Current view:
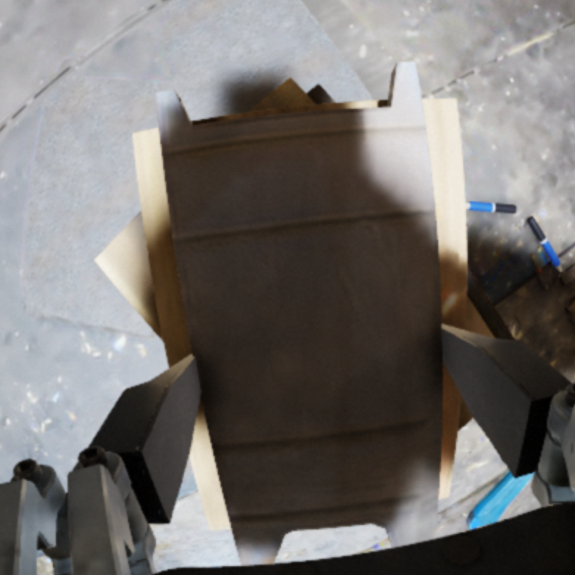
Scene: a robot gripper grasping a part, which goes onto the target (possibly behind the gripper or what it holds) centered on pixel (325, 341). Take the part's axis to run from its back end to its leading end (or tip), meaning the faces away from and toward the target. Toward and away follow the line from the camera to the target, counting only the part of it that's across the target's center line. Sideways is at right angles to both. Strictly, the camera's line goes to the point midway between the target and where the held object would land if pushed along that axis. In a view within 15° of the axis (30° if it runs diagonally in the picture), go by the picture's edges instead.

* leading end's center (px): (324, 339)
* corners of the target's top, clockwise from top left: (130, 131), (454, 96), (464, 496), (208, 531)
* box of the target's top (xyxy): [130, 96, 464, 531]
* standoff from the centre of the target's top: 21.0 mm
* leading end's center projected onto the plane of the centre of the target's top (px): (318, 322)
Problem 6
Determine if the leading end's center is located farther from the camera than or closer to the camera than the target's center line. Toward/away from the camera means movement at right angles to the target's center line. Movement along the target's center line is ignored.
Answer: closer
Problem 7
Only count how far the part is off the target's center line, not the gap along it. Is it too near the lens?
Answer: Yes
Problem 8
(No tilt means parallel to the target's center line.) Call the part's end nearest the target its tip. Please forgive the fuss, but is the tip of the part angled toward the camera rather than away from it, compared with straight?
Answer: No
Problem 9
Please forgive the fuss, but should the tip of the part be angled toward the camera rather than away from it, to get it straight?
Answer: Yes
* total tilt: 8 deg
